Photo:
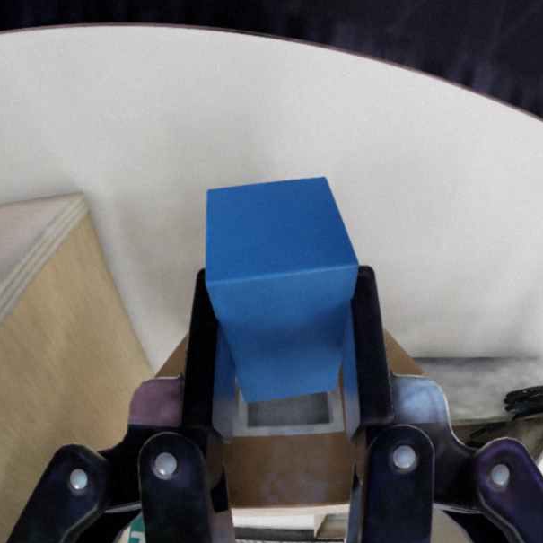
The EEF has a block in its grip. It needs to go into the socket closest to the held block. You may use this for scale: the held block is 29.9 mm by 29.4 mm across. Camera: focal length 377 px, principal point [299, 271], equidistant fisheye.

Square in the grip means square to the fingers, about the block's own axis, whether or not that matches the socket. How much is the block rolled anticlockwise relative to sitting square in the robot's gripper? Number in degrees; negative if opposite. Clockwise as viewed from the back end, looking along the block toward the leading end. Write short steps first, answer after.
Across its leading end, its midline runs from [240, 362] to [326, 350]
Square in the fingers, that would run from [240, 357] to [327, 356]
So it's rolled about 9° anticlockwise
Answer: 9
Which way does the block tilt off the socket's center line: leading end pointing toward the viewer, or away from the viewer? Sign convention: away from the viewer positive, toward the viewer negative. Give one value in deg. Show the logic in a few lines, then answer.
Leading end at [283, 357]
50 mm back along its center line: [276, 253]
If it were straight, that would be at [271, 255]
The difference has a component of 1.1 px away from the viewer
At about 3.16 px/mm, that's 1.1 / 3.16 = 0.3 mm
Its back end leans asin(0.3 / 50) = 0° that way
Answer: 0
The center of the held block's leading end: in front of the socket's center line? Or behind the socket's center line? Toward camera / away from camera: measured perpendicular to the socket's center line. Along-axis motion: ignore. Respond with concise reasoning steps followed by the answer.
Leading end at [283, 357], socket at [284, 382]
Gap along the axis ≈ 6.7 mm
Pushed straight in, it lands at [284, 365]
Its miss has a component of 16.2 px away from the viewer
Scale that way ≈ 2.58 px/mm
Offset = 16.2 / 2.58 = 6.3 mm
Answer: behind
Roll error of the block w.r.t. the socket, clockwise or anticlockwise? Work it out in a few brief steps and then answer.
Across its leading end, its midline runs from [240, 362] to [326, 350]
Matched to the socket, that would run from [240, 358] to [327, 355]
So it's rolled about 7° anticlockwise
Answer: anticlockwise
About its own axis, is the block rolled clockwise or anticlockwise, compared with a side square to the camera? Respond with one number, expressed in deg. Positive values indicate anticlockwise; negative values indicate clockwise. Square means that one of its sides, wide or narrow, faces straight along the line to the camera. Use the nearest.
4
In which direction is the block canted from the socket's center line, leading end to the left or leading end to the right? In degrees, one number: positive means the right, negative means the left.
-1
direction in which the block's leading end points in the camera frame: [0.00, 0.66, 0.75]
